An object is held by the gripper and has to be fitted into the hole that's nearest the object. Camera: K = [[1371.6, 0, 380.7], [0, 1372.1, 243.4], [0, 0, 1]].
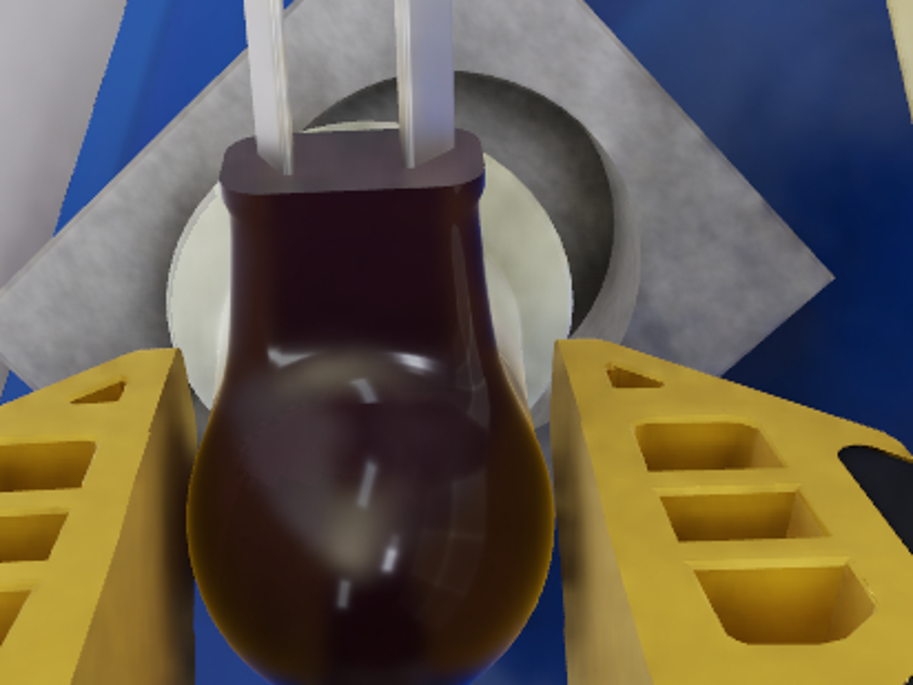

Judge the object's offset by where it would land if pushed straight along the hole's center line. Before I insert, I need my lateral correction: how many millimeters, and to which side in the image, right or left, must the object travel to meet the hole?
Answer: 9.4 mm, right

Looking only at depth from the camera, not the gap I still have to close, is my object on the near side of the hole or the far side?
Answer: It's on the far side.

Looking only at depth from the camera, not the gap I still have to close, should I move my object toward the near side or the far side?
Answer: Toward the near side.

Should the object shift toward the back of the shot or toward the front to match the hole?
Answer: Toward the front

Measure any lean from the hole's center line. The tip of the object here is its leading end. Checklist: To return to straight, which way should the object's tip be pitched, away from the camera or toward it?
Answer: The tip should be pitched 12.7° away from the camera.
